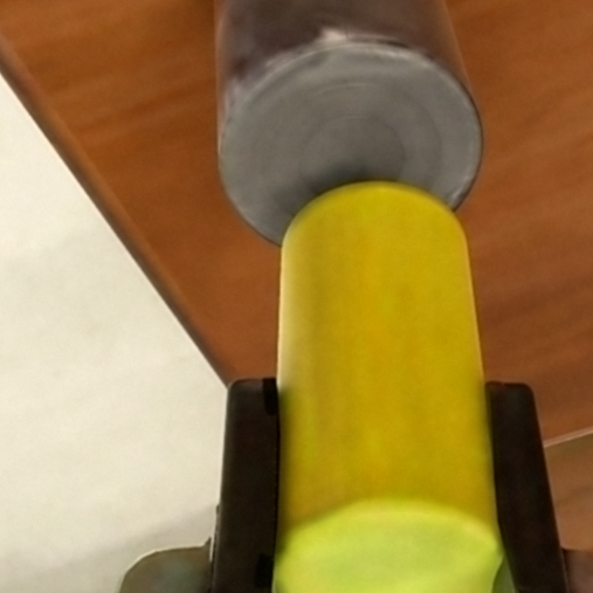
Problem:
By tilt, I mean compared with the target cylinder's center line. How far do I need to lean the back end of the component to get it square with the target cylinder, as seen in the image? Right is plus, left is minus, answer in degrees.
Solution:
5°
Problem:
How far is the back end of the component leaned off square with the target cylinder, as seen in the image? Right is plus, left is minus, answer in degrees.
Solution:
-5°
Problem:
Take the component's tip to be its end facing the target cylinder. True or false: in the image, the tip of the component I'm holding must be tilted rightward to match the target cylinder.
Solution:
False
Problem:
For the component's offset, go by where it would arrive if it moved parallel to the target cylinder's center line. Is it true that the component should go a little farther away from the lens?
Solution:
No
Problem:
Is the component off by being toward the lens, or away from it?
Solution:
Away from the lens, 9 mm.
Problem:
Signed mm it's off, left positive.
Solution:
-1 mm
